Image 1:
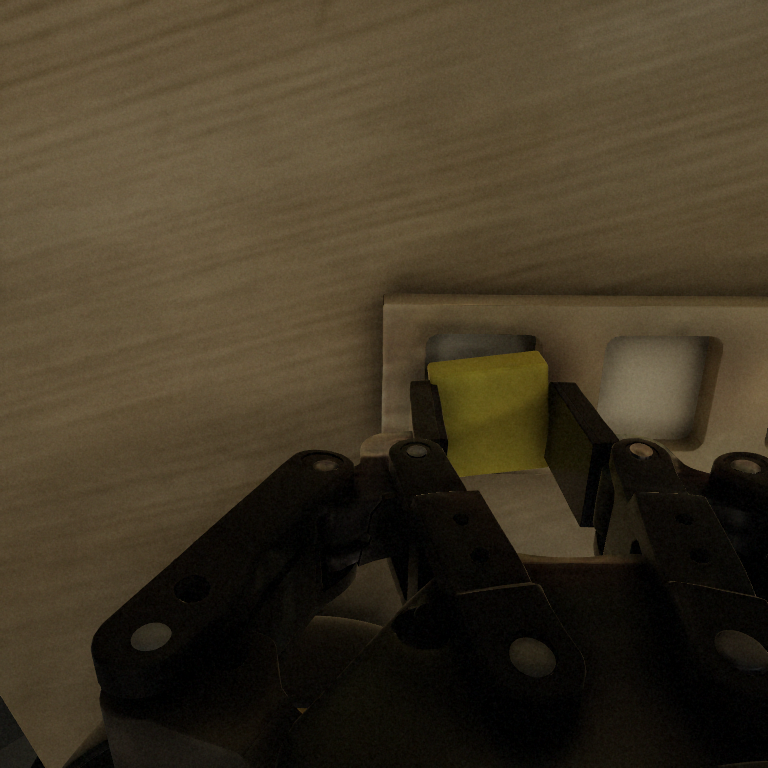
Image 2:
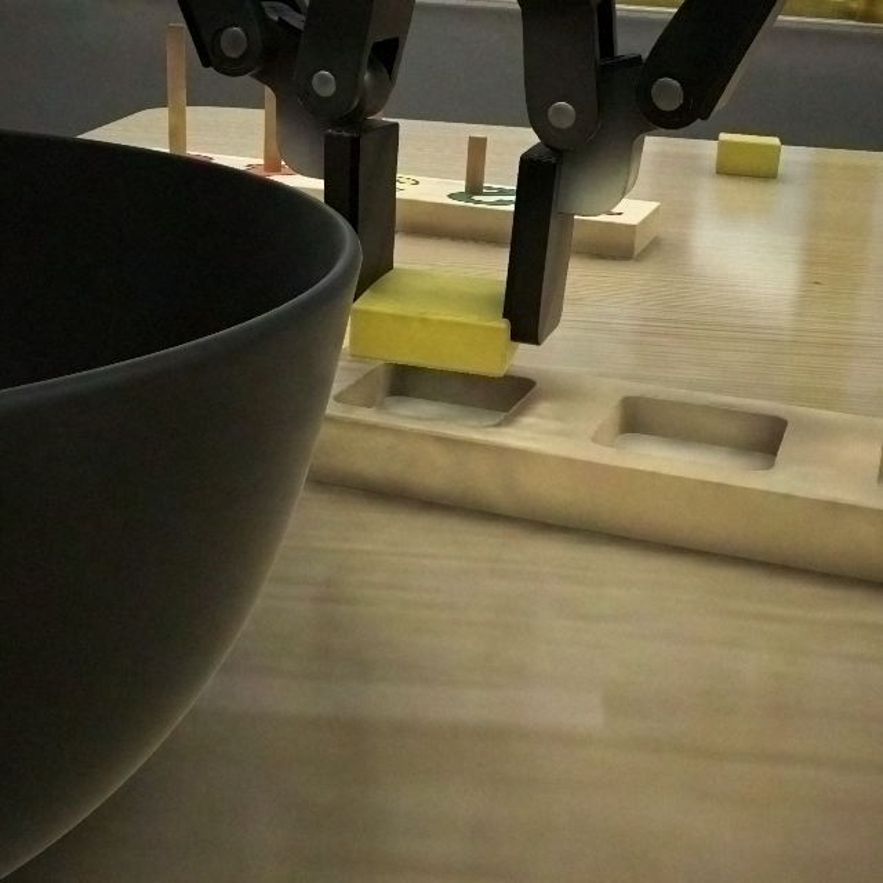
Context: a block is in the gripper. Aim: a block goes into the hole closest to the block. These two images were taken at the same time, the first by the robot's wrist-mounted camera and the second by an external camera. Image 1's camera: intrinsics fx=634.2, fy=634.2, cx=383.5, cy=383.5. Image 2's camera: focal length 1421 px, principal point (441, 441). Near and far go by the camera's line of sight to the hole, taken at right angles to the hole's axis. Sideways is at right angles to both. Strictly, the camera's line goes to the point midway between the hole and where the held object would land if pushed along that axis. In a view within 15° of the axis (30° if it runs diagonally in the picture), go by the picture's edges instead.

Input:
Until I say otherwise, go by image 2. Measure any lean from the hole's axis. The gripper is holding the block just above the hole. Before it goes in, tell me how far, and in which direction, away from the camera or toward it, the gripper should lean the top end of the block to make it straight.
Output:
3 degrees, away from the camera
